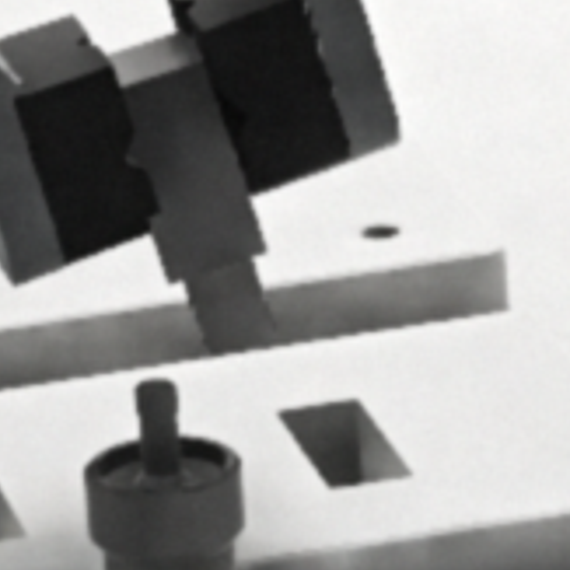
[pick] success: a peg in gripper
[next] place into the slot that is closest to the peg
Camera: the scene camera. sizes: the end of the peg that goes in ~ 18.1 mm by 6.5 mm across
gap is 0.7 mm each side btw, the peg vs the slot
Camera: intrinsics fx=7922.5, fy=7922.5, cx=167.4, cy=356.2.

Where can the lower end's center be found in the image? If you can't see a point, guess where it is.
(230, 313)
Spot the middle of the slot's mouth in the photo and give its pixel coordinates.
(343, 442)
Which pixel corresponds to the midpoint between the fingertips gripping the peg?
(198, 210)
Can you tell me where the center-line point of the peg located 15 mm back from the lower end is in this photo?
(183, 165)
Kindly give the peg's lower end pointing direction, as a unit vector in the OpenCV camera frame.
[0.29, 0.88, 0.37]
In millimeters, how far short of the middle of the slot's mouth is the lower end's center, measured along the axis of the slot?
14.1 mm
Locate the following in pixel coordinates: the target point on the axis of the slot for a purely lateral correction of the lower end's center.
(333, 298)
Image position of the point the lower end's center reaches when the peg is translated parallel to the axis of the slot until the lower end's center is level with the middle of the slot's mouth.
(242, 457)
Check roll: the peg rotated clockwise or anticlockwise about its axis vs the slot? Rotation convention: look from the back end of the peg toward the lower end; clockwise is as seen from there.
clockwise
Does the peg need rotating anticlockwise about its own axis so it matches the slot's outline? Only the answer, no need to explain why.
yes
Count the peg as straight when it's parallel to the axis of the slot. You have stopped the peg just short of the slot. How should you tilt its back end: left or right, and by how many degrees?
Right, 12°
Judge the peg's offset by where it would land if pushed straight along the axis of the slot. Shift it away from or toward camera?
Away
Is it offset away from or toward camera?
Toward
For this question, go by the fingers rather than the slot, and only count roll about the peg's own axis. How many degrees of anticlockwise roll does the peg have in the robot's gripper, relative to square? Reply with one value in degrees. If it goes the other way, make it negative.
-6
